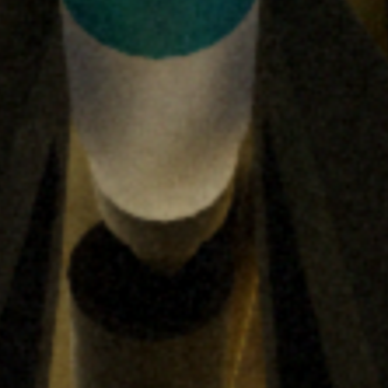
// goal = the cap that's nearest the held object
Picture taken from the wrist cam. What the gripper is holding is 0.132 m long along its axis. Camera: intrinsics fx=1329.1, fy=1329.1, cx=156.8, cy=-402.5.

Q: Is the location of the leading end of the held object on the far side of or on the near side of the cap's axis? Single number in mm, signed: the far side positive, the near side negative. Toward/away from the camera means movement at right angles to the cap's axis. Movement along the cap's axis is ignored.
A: 0
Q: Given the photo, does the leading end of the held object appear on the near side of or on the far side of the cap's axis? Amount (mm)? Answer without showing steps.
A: 0 mm
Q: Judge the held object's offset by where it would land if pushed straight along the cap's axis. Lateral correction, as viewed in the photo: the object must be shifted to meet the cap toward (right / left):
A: Left
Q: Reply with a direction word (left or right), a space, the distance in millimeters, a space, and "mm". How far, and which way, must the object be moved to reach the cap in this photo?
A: left 2 mm
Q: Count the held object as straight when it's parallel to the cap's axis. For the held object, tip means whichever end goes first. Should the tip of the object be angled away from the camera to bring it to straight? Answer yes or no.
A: no
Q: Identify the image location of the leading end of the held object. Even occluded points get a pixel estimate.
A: (165, 265)
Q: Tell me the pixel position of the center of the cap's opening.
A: (150, 270)
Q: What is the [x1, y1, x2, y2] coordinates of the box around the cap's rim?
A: [83, 219, 218, 326]
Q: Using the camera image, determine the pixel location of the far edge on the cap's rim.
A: (151, 218)
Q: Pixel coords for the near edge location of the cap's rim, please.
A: (149, 327)
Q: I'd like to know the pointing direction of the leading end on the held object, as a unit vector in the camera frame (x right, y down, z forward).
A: [0.01, 0.74, 0.67]
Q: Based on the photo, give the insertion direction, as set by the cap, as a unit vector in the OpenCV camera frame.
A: [-0.01, 0.95, 0.31]
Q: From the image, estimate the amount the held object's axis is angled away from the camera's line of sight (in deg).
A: 21.4 degrees
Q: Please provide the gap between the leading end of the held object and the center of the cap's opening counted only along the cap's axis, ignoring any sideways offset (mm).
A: 1 mm
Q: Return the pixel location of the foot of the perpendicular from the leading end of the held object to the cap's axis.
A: (151, 261)
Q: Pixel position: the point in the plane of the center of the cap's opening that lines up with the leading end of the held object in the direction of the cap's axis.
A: (165, 274)
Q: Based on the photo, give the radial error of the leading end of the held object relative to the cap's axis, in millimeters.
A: 2 mm
